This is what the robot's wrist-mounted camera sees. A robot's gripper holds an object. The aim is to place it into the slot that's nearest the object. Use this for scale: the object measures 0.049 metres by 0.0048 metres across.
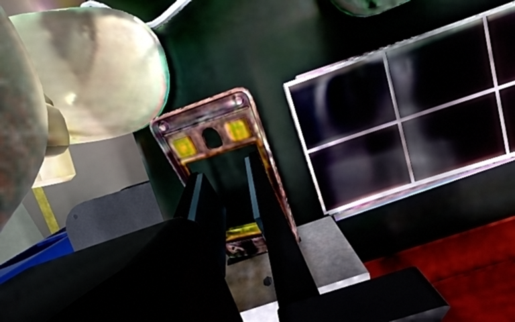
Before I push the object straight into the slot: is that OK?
No. Twist the object 8.7° anticlockwise, as seen from its tail end. Then slide it straight in.
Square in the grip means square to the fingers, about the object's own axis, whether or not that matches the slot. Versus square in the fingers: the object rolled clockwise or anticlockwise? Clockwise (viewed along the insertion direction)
Clockwise
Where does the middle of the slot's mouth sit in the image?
(263, 250)
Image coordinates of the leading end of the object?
(263, 249)
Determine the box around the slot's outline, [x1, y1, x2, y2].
[227, 234, 301, 266]
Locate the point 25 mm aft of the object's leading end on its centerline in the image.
(250, 221)
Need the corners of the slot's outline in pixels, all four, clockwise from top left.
(227, 258), (299, 234), (301, 241), (227, 266)
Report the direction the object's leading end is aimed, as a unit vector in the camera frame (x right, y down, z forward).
[0.32, 0.86, 0.41]
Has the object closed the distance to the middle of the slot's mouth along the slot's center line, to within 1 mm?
Yes
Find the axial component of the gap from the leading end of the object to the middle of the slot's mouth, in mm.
0.5
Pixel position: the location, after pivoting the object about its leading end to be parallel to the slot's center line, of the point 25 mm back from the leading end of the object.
(249, 221)
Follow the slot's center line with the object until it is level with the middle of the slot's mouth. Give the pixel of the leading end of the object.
(263, 249)
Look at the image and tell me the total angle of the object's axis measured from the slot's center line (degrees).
0.8
